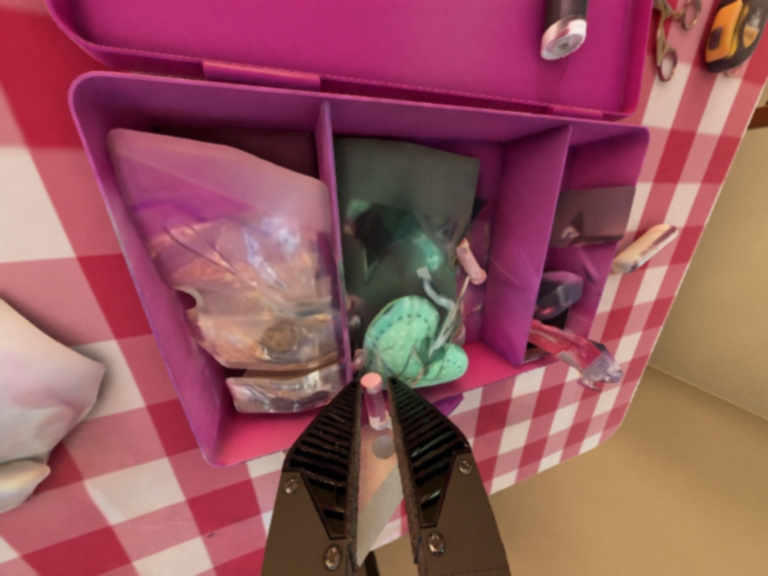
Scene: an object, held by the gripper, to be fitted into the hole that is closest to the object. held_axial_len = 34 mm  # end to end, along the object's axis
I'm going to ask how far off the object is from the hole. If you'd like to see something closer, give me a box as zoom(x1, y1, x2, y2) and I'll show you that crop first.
zoom(310, 360, 450, 500)
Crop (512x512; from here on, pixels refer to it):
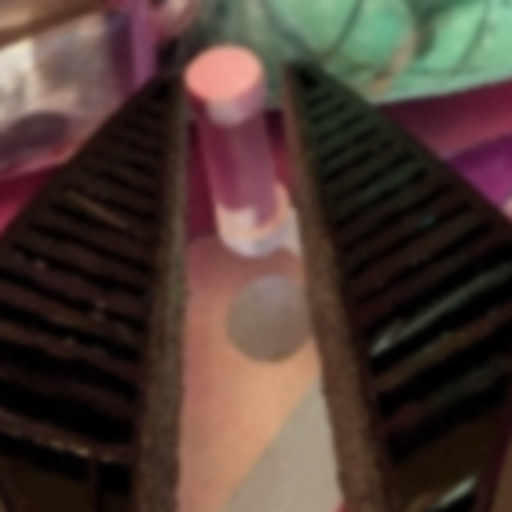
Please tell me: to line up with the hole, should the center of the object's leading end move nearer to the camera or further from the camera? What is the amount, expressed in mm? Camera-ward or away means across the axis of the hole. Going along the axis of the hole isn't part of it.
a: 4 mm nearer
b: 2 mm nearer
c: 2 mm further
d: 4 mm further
a
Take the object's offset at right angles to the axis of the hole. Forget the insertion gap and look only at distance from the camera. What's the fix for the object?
Move it toward the camera.
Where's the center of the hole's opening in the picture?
(270, 317)
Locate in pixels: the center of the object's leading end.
(256, 226)
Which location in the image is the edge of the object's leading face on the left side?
(219, 234)
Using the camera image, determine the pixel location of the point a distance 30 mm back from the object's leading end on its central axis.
(236, 86)
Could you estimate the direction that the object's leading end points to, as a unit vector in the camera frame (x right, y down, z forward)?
[0.10, 0.93, 0.36]
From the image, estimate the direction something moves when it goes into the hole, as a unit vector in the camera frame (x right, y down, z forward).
[0.11, 0.92, 0.37]
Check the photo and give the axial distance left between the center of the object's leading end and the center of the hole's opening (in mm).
16 mm
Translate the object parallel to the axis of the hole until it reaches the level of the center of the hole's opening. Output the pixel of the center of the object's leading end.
(267, 293)
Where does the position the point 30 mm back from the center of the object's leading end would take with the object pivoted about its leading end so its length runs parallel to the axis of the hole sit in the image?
(234, 87)
